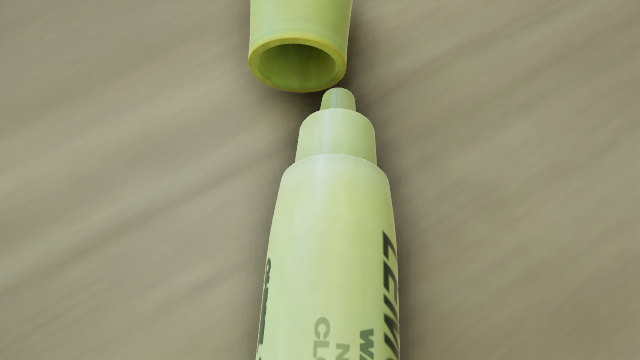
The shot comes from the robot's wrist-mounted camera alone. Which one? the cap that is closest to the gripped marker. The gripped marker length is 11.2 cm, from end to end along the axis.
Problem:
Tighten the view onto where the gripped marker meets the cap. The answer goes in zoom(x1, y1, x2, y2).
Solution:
zoom(240, 0, 510, 270)
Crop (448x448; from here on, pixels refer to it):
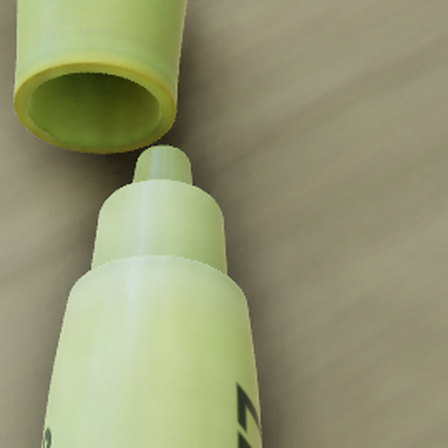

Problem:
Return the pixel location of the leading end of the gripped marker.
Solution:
(164, 148)

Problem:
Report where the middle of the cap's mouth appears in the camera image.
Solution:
(94, 111)

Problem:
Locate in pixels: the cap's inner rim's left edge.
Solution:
(27, 108)

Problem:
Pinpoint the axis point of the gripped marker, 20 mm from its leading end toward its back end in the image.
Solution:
(157, 315)

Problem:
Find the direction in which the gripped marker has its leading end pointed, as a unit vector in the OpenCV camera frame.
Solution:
[0.05, -0.82, 0.57]

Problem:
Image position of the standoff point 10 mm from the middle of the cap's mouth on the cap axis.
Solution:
(88, 203)

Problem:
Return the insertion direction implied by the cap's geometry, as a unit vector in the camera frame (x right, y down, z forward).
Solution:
[0.04, -0.92, 0.40]

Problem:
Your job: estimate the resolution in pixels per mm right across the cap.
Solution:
10.4

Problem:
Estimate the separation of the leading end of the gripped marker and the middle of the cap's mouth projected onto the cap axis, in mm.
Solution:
1.4

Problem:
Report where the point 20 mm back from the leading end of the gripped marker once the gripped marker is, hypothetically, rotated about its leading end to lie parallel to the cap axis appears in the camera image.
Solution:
(157, 336)

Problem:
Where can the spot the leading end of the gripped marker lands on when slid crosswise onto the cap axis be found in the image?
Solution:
(93, 124)

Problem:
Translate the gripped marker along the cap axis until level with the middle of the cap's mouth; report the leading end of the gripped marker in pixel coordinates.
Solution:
(164, 135)

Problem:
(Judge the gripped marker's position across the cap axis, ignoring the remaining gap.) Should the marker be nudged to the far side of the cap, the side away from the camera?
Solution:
No

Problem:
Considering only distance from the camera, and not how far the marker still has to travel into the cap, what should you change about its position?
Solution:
Move it closer to the camera

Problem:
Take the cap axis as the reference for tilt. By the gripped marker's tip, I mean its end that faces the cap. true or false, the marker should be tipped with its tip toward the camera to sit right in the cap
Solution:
true

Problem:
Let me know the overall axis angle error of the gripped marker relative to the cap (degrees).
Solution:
11.2
